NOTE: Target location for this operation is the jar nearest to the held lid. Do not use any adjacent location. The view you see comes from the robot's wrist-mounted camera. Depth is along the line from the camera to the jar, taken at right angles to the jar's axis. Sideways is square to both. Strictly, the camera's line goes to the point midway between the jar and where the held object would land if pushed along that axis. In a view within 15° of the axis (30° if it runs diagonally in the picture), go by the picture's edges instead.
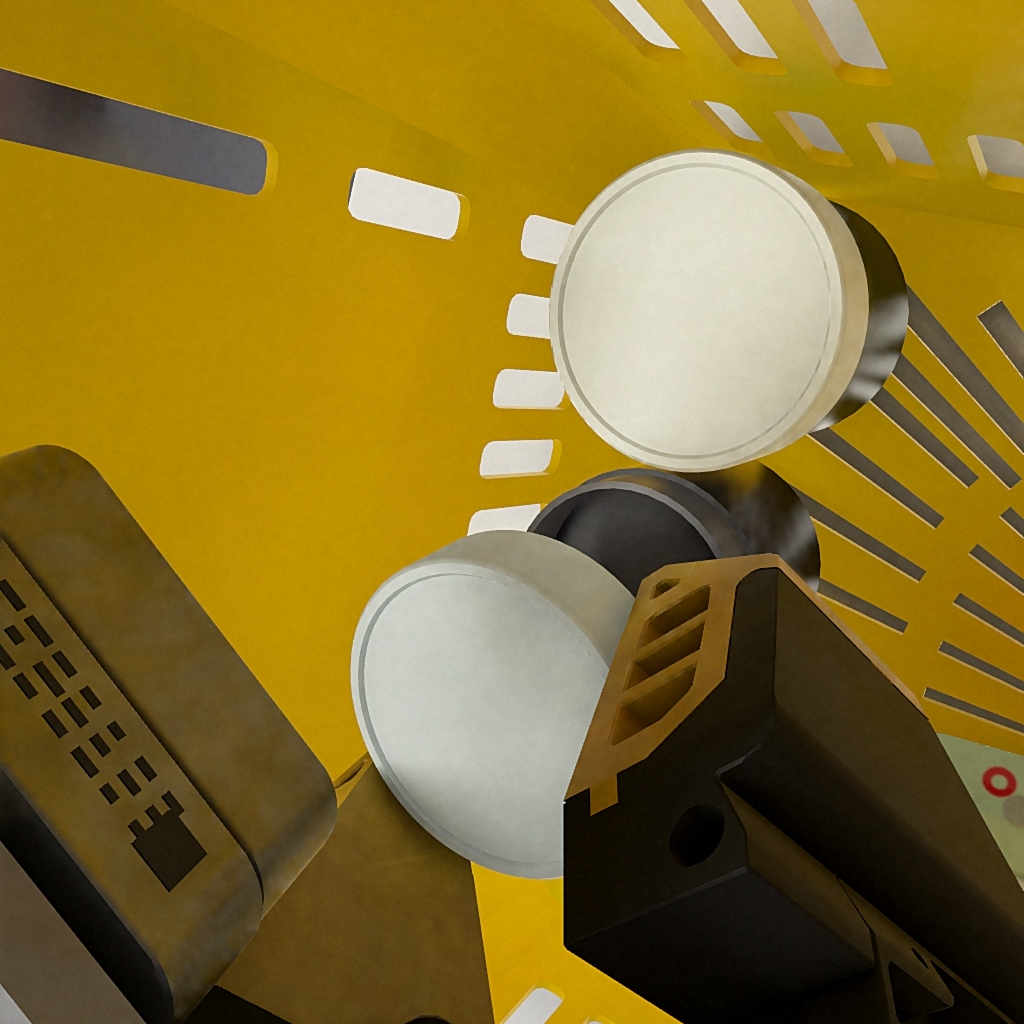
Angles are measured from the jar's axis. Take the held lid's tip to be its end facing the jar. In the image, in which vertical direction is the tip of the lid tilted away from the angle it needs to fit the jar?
Up

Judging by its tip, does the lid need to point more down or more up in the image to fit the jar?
down

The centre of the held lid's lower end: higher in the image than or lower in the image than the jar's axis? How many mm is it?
Lower, 5.2 mm

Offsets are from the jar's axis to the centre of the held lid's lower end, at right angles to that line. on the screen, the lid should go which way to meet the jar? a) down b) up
b

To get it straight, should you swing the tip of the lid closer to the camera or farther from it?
farther

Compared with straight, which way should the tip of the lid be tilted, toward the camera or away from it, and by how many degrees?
Away from the camera, 4°
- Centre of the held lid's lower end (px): (531, 685)
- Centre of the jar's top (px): (617, 604)
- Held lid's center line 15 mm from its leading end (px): (482, 725)
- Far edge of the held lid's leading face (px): (430, 737)
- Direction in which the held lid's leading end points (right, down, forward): [0.53, -0.28, 0.80]

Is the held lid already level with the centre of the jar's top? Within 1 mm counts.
No
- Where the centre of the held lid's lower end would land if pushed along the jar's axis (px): (620, 634)
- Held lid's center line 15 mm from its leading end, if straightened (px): (481, 713)
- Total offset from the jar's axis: 5.8 mm
